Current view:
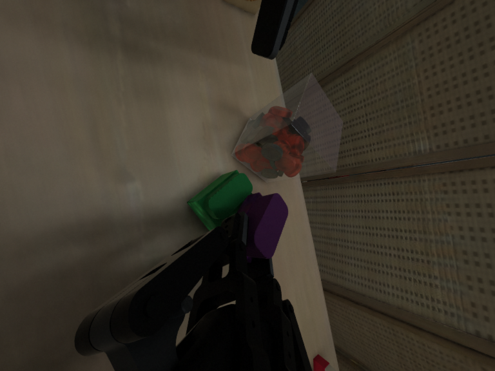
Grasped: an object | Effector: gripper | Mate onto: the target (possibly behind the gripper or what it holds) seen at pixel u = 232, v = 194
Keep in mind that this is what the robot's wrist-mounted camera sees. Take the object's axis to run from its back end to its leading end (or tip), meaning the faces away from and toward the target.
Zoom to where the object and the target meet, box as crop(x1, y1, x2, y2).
crop(140, 140, 310, 310)
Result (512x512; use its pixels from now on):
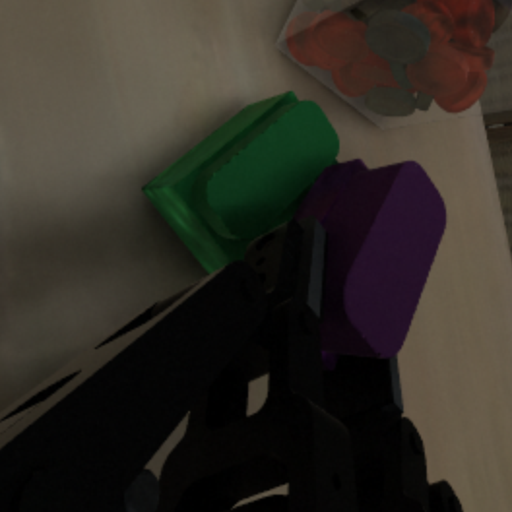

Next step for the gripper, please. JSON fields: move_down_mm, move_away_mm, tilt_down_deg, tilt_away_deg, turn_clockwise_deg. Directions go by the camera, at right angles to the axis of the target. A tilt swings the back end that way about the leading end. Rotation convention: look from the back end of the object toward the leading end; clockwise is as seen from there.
{"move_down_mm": -31.4, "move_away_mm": -9.5, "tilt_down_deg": 8, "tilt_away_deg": -9, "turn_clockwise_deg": 5}

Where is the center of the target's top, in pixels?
(280, 165)

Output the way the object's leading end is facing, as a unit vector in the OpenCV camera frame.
[-0.71, 0.23, 0.67]

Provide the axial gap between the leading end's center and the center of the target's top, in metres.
0.008 m

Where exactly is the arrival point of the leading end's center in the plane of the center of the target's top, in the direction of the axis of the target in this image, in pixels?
(298, 254)

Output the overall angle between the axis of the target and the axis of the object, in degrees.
12.3 deg
